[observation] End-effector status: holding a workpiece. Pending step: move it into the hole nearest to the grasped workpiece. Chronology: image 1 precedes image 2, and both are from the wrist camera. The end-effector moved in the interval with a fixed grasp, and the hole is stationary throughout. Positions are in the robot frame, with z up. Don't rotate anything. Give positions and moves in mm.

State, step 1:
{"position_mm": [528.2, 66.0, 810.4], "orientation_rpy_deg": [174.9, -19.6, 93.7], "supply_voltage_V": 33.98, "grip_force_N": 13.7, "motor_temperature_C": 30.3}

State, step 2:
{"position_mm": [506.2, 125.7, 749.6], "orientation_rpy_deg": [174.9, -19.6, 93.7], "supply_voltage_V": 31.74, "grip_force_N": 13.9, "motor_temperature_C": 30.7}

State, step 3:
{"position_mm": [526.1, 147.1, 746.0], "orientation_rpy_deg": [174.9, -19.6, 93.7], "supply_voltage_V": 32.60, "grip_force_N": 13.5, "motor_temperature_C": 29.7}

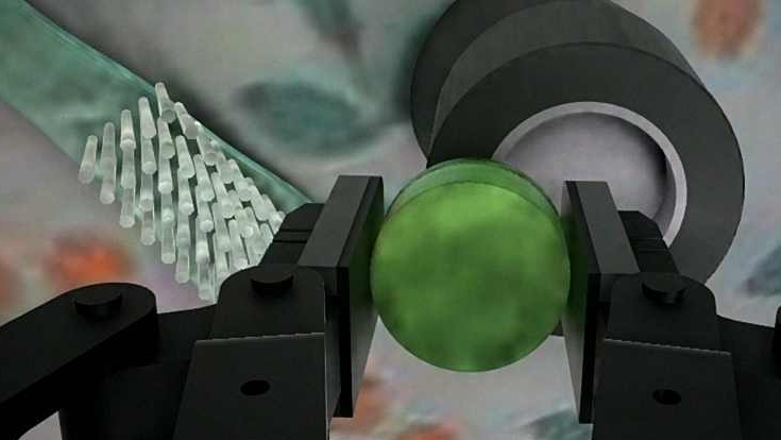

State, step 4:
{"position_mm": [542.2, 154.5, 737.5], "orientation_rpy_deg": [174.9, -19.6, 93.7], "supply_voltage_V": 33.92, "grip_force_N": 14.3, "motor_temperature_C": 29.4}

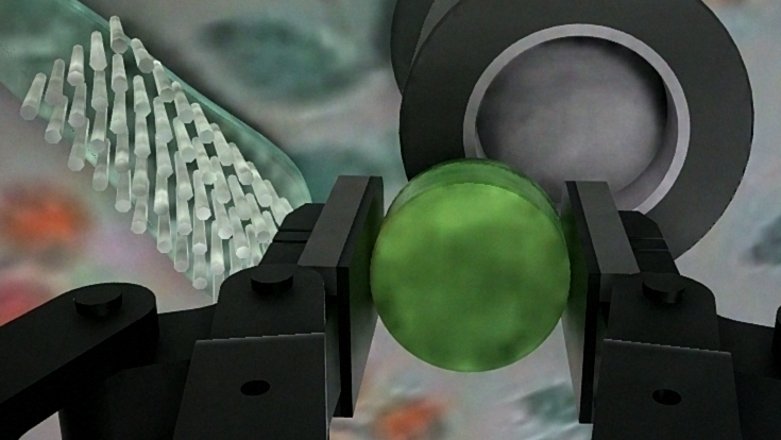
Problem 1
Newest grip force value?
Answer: 14.3 N
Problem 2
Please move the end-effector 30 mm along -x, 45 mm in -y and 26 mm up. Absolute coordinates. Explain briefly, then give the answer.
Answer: Now at [542.2, 154.5, 737.5]
Move by [-30.0, -45.0, 26.0]
x: 542.2 - 30.0 = 512.2
y: 154.5 - 45.0 = 109.5
z: 737.5 + 26.0 = 763.5
Answer: [512.2, 109.5, 763.5]
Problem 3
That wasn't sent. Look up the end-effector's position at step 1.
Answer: [528.2, 66.0, 810.4]
